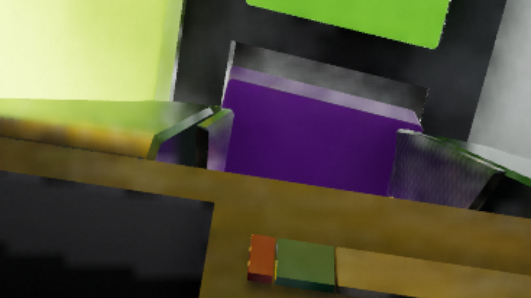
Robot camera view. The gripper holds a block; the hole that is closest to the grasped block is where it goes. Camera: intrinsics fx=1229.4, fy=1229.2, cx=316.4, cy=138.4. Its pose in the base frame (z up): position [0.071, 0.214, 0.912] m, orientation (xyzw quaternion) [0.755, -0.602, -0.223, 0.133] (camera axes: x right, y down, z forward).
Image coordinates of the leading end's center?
[300, 176]
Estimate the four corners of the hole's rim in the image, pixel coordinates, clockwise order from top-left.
[230, 39], [429, 87], [387, 253], [204, 207]
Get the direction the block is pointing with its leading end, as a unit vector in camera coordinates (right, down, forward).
[-0.03, -0.23, 0.97]
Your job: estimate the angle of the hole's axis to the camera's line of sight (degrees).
31
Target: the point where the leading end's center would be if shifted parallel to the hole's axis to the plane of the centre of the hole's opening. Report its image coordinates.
[311, 147]
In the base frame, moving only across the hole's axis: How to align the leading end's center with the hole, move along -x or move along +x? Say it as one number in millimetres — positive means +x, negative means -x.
-0.4
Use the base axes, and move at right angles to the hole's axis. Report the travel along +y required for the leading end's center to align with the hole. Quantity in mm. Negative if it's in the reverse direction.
-0.1
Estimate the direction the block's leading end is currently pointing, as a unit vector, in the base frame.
[-0.29, 0.15, -0.94]
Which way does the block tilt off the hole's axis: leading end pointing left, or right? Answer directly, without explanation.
left
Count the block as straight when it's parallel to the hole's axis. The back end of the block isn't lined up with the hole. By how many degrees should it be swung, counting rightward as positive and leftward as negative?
-6°
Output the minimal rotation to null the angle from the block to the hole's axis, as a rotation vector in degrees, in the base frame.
[-9, -17, 0]
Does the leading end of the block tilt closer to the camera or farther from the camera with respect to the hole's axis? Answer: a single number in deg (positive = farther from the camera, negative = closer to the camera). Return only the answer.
+18
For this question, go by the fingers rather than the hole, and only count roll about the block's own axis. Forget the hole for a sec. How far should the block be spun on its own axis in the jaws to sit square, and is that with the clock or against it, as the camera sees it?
5 degrees against the clock
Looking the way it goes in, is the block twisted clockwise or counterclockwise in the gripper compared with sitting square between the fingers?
It's twisted clockwise in the gripper.
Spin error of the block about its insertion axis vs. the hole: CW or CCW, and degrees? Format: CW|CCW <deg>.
CW 3
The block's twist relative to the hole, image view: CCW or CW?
CW
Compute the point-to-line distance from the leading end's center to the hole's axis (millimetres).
0.4
